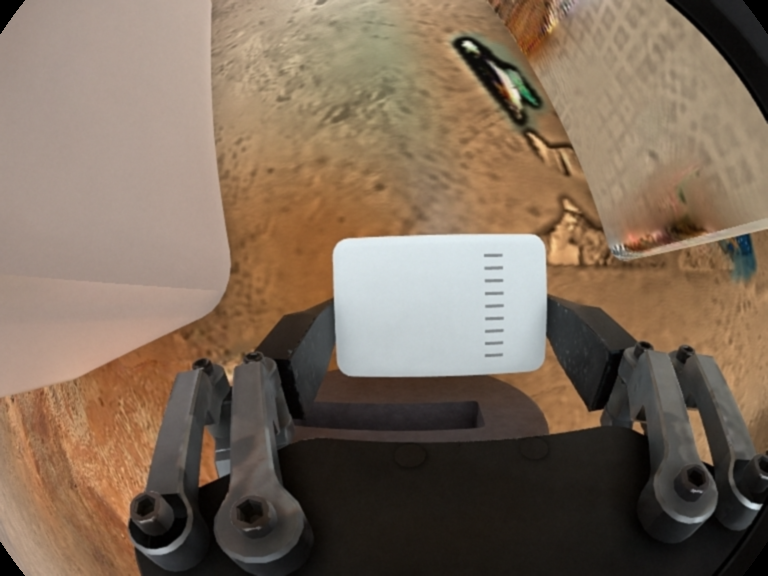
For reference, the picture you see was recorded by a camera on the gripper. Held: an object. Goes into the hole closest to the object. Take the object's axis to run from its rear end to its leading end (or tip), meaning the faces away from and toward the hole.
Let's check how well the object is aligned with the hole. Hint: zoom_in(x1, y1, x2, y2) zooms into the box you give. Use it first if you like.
zoom_in(180, 20, 650, 490)
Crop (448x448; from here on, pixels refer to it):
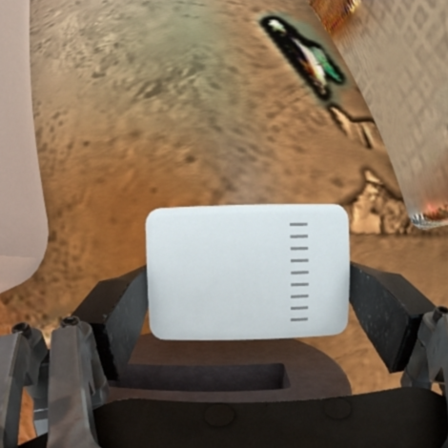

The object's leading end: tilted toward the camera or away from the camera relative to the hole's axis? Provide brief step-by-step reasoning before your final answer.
If it were straight, the object would be seen about 69° from end-on
It's seen about 73° from end-on
Its rear end leans 73 - 69 = 4° away from the camera, so its leading end points toward the camera
Answer: toward

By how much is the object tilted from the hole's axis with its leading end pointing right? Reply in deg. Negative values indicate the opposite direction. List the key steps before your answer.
Leading end at [249, 333]
50 mm back along its center line: [247, 212]
If it were straight, that would be at [245, 211]
The difference has a component of 3.0 px right
At about 2.48 px/mm, that's 3.0 / 2.48 = 1.2 mm
Its rear end leans asin(1.2 / 50) = 1° that way, so its leading end points left
Answer: -1

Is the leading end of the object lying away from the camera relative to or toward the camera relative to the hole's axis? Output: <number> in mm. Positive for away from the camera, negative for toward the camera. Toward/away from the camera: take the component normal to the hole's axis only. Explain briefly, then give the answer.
Leading end at [249, 333], hole at [192, 377]
Gap along the axis ≈ 18.2 mm
Pushed straight in, it lands at [249, 371]
Its miss has a component of 3.6 px away from the camera
Scale that way ≈ 1.08 px/mm
Offset = 3.6 / 1.08 = 3.3 mm
Answer: 3.3

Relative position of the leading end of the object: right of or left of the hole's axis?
right
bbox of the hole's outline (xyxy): [94, 362, 292, 388]
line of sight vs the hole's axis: 61°
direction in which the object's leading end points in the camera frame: [0.03, 1.00, 0.03]
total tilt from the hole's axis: 4°
